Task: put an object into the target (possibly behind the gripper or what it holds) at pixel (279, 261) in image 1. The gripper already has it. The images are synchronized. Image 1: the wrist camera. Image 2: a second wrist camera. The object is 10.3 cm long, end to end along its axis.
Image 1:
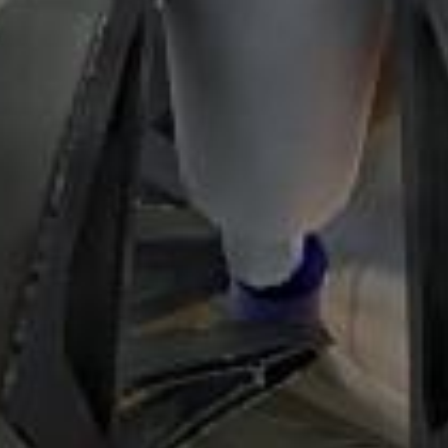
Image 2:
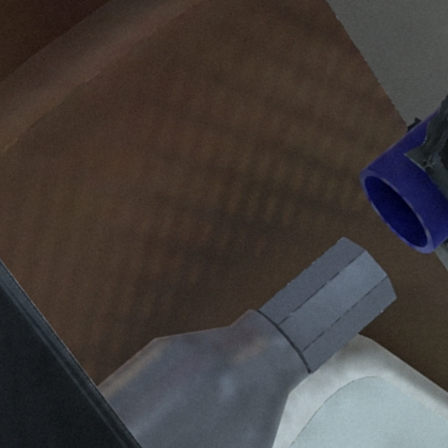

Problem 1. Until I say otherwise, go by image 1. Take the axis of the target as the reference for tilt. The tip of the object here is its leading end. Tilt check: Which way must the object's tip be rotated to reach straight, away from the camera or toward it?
The tip must be rotated 4.6° toward the camera.
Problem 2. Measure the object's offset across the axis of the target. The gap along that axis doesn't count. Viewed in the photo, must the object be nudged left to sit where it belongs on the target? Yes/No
No
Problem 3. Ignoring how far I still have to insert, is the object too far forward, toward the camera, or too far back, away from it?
It's too far forward.
